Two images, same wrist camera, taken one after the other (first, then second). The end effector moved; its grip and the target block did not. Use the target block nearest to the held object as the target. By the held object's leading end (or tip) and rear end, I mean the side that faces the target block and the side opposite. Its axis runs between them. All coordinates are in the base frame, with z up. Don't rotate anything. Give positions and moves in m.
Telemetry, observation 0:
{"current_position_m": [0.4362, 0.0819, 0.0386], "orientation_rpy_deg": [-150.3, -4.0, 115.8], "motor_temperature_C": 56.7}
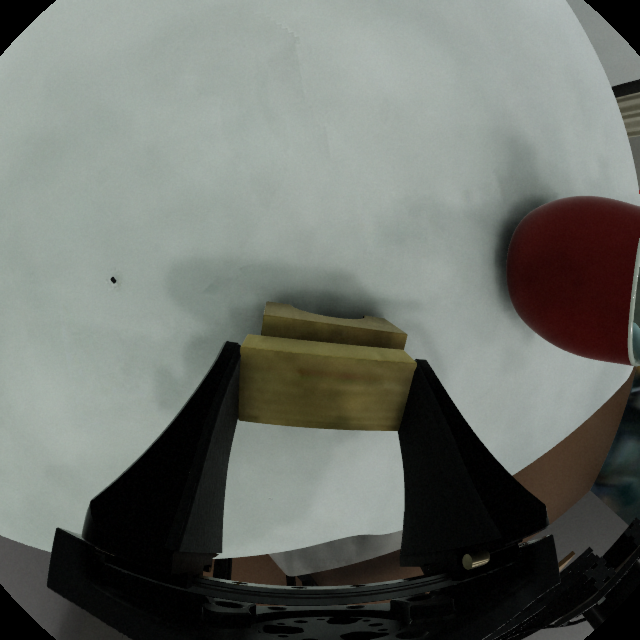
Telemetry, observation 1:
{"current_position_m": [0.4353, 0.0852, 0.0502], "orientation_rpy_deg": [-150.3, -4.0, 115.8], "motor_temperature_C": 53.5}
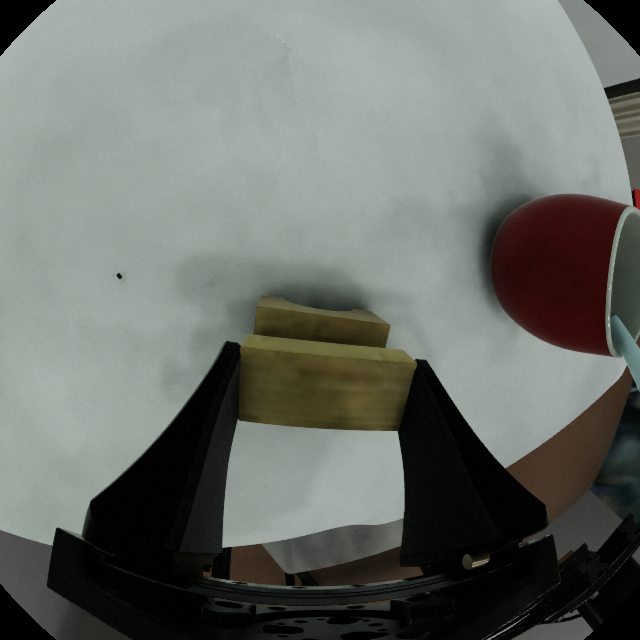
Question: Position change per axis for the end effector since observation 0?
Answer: [-0.0009, 0.0033, 0.0116]
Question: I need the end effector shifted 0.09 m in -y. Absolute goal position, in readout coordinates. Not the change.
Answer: [0.4353, -0.0048, 0.0502]
